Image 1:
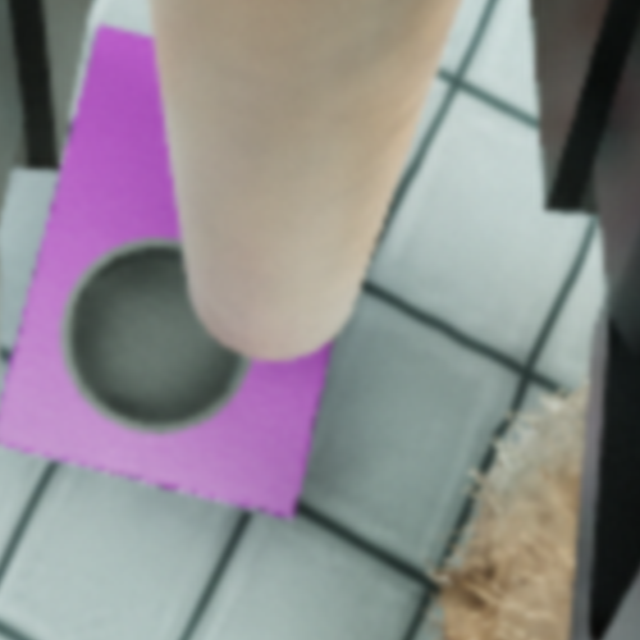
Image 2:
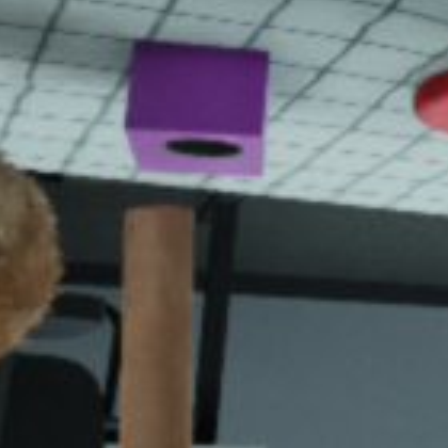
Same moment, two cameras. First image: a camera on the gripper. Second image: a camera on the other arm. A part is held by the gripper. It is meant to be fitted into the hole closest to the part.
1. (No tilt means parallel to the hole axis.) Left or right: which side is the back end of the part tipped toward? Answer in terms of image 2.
Right
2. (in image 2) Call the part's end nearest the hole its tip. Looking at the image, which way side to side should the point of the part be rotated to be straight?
Right
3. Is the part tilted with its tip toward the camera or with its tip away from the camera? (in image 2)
It's tilted 3° with its tip toward the camera.
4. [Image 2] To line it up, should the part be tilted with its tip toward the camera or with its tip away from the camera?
Tilt it 3° with its tip away from the camera.
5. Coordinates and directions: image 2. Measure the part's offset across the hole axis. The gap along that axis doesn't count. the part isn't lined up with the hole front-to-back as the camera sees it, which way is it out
back, away from the camera
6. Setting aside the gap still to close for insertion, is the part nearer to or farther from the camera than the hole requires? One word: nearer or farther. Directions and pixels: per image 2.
farther
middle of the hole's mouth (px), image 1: [157, 334]
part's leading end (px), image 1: [272, 277]
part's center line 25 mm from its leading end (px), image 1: [275, 243]
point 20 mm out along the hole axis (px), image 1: [160, 323]
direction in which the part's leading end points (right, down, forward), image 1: [0.07, 0.31, 0.95]
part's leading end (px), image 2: [159, 209]
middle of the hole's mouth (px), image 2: [203, 147]
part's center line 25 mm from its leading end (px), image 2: [158, 269]
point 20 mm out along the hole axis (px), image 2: [199, 194]
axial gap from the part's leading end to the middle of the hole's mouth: 25.3 mm
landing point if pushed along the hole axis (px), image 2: [165, 151]
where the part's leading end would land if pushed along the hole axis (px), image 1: [259, 295]
